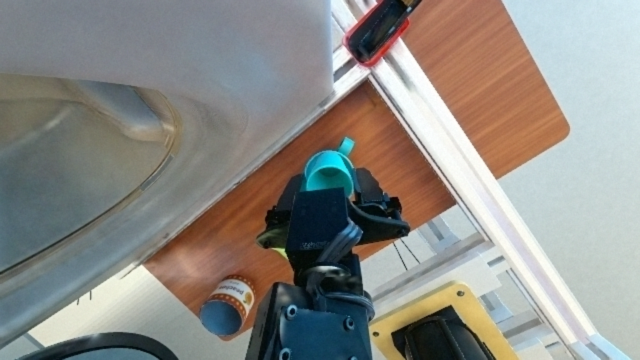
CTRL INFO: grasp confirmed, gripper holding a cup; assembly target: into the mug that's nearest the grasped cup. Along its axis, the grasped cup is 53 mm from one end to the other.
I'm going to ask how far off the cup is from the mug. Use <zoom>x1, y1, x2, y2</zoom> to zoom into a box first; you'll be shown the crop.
<zoom>230, 60, 370, 200</zoom>
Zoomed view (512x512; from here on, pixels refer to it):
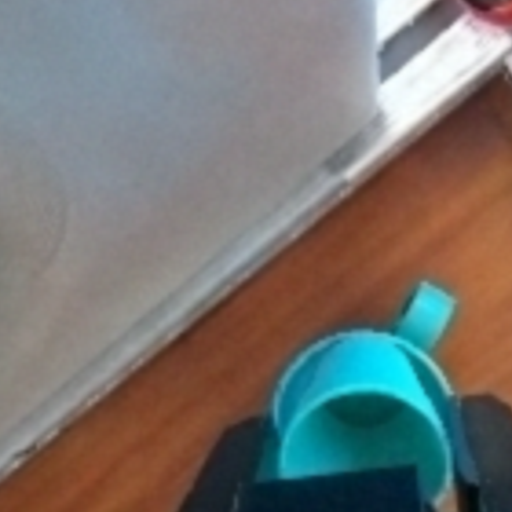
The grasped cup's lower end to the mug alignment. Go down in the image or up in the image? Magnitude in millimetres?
14.4 mm down
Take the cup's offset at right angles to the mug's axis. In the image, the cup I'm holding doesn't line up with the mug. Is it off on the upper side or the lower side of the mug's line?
upper
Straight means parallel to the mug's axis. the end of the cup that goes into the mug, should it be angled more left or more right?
right
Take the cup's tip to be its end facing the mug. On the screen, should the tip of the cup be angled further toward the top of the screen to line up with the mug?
No
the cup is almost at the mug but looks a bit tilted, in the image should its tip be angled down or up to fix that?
its tip should be angled down.
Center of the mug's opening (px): [362, 425]
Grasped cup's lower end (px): [364, 383]
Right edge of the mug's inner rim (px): [450, 426]
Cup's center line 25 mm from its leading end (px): [364, 417]
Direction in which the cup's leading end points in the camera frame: [0.04, -0.44, 0.90]
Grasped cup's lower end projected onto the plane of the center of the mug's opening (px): [365, 380]
